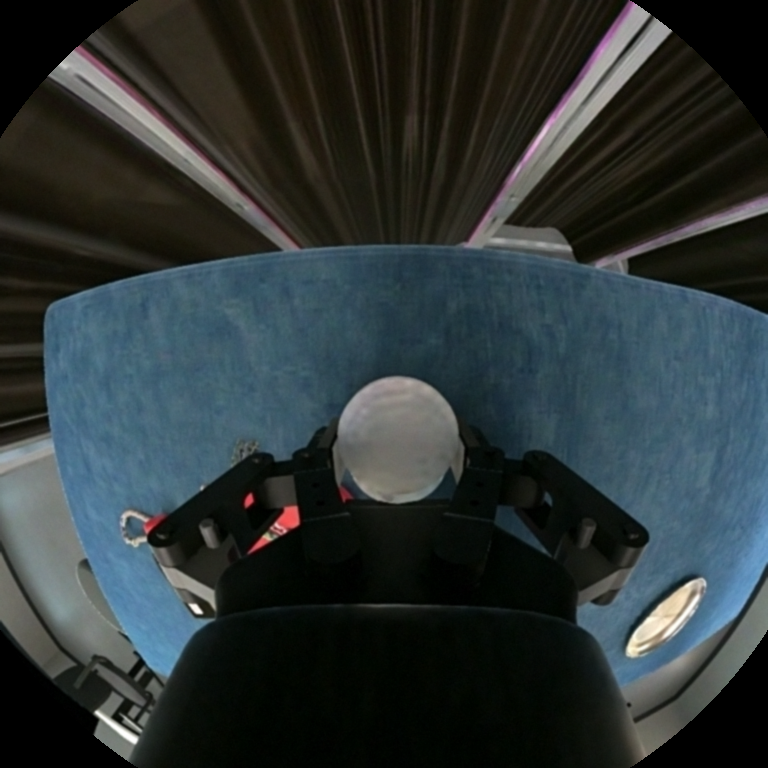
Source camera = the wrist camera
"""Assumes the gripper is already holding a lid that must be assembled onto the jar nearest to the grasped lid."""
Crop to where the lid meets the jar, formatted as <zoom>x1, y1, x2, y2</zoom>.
<zoom>270, 350, 520, 600</zoom>
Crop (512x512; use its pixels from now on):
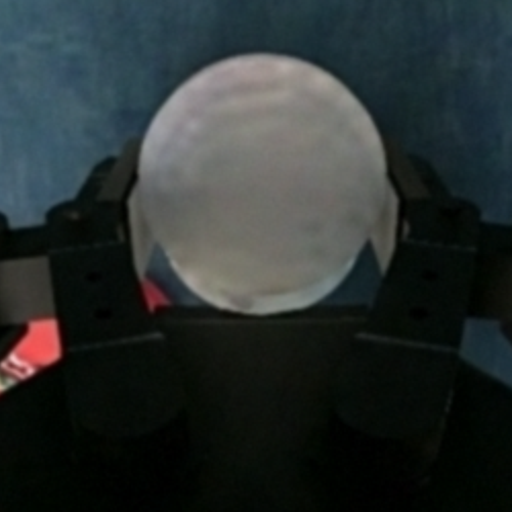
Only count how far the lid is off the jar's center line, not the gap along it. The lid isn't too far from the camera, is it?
No, it isn't.
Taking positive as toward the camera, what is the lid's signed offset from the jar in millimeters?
+15 mm
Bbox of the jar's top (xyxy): [159, 125, 365, 316]
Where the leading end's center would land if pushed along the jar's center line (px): (262, 165)
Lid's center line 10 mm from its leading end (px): (262, 184)
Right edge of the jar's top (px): (365, 226)
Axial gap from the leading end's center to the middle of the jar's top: 5 mm
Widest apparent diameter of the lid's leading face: 233 px
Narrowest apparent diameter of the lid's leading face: 223 px
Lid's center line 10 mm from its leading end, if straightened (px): (262, 184)
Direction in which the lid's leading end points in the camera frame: [0.05, -0.12, 0.99]
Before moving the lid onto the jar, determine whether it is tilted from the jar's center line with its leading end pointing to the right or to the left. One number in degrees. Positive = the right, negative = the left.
0
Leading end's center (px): (262, 171)
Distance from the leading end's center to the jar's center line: 15 mm
